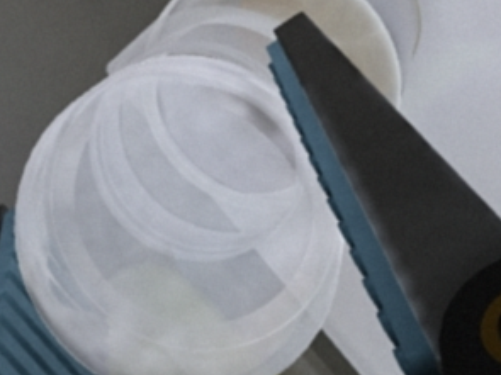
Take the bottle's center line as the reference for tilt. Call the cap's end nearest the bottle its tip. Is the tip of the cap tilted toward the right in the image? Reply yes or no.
no
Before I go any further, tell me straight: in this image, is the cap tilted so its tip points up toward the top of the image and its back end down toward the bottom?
No
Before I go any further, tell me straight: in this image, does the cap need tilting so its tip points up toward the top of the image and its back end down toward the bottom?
Yes
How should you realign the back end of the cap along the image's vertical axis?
Tilt it down
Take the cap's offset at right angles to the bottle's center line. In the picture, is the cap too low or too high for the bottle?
It's too low in the picture.
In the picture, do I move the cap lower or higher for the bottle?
Move it higher in the picture.
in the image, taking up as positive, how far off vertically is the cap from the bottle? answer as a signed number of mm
-4.5 mm
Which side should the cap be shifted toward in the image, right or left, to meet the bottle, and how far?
Left, 2.3 mm
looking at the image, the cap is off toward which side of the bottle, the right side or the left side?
the right side
